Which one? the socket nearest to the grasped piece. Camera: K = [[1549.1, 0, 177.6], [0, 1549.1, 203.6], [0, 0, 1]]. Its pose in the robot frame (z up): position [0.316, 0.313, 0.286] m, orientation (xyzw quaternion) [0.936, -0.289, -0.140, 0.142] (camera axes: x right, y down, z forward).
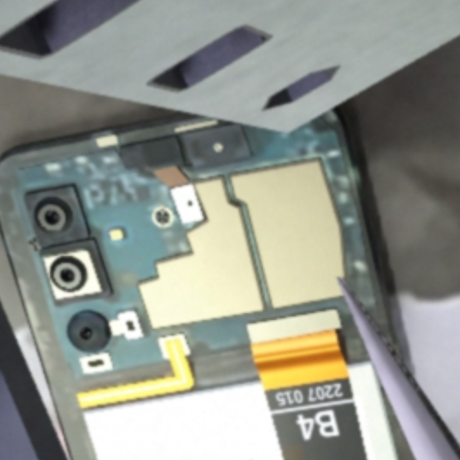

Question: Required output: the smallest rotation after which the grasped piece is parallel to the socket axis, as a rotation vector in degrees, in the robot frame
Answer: [2, -1, -2]
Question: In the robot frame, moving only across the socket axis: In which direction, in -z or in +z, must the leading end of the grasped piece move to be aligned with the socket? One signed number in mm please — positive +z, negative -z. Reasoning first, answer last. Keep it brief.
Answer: Move right ≈ -1.9 mm, along [0.96, -0.14, -0.26]
Move away from the camera ≈ -6.9 mm, along [-0.29, -0.36, -0.89]
z: -1.9 × -0.26 + -6.9 × -0.89 = 6.6 mm
=> 6.6
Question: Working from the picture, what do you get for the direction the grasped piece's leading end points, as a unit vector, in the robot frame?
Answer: [-0.01, 0.91, -0.41]
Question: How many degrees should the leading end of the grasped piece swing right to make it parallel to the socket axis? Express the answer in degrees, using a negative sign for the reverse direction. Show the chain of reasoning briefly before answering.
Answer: Leading end at x=339, y=277
20 mm back along its center line: x=416, y=417
If it were straight, that would be at x=413, y=419
The difference has a component of 4.1 px right
At about 8.01 px/mm, that's 4.1 / 8.01 = 0.5 mm
Its back end leans asin(0.5 / 20) = 1° that way, so its leading end points left
=> 1
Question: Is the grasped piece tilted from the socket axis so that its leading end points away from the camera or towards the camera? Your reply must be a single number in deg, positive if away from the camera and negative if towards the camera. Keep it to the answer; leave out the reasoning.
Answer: 2
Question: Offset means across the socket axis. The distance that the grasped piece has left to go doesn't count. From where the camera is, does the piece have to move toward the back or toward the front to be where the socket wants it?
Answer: front
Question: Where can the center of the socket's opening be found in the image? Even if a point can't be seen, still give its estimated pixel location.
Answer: x=210, y=59
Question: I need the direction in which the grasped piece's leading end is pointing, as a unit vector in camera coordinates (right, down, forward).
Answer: [-0.46, -0.86, 0.21]
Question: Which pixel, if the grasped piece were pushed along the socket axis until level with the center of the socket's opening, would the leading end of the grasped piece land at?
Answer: x=229, y=64
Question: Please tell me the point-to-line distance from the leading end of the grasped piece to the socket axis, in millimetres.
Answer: 7.1
